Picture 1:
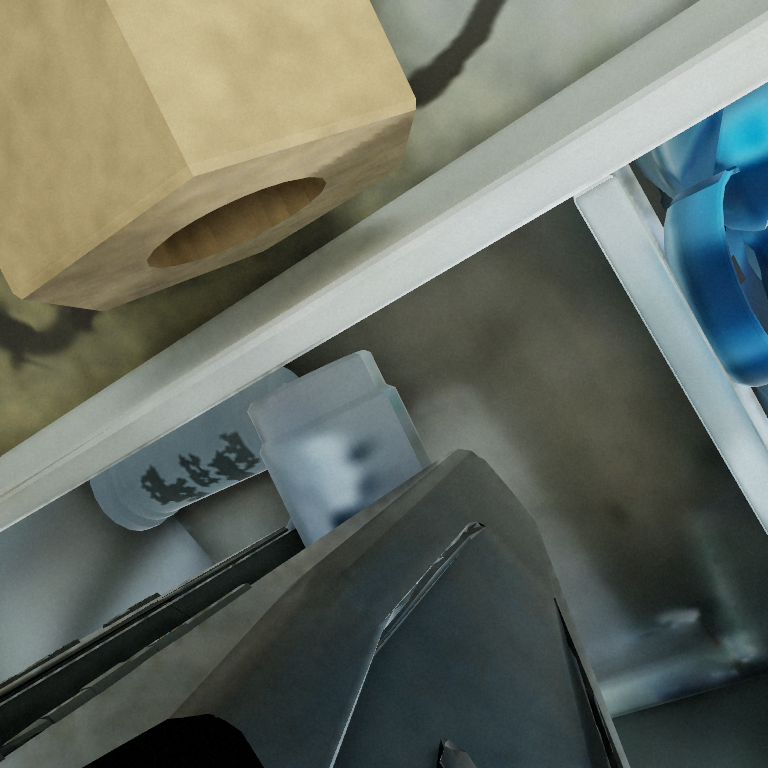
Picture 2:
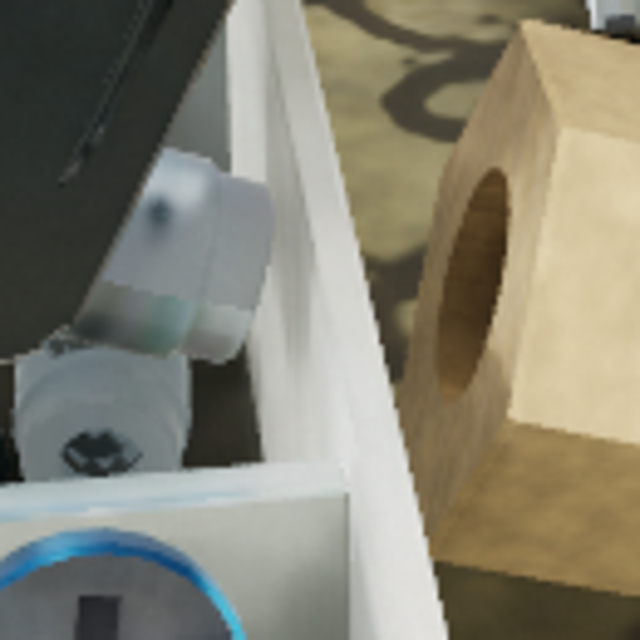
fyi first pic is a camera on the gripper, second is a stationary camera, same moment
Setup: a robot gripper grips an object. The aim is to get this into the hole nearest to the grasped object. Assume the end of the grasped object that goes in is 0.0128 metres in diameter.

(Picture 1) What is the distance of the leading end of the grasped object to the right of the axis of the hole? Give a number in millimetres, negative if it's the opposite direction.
-0.5

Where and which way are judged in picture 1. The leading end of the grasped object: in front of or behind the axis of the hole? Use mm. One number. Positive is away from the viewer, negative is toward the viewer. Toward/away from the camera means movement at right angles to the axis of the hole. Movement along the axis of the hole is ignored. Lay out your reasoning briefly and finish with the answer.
Picture 1: leading end at (307, 377), hole at (238, 224)
Picture 2: leading end at (247, 274), hole at (471, 285)
Let g be the gap along the axis, d the offset away from picture 1's camera, and s the offset to the right in picture 1
s ≈ -0.5 mm
In picture 1 it looks 13.8 mm out along the axis: 0.98 g + 0.2 d = 13.8
In picture 2 it looks 2.2 mm across the axis (down is positive): 0.53 d + 0.85 s = 2.2
Solving: g = 13.1 mm, d = 5.0 mm
Answer: 5.0

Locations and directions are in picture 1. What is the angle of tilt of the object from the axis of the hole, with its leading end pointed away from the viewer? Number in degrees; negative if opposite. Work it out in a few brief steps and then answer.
If it were straight, the object would be seen about 91° from end-on
It's seen about 87° from end-on
Its tail end leans 91 - 87 = 4° toward the viewer, so its leading end points away from the viewer
Answer: 4
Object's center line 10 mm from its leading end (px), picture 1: (358, 483)
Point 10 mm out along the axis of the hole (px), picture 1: (295, 340)
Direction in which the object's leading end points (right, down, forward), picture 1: [-0.44, -0.90, 0.00]
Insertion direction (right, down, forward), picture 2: [0.93, 0.20, 0.30]
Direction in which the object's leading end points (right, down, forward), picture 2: [0.91, 0.23, 0.35]
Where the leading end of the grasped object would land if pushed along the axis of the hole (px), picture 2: (449, 315)
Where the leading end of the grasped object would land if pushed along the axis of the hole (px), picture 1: (238, 237)
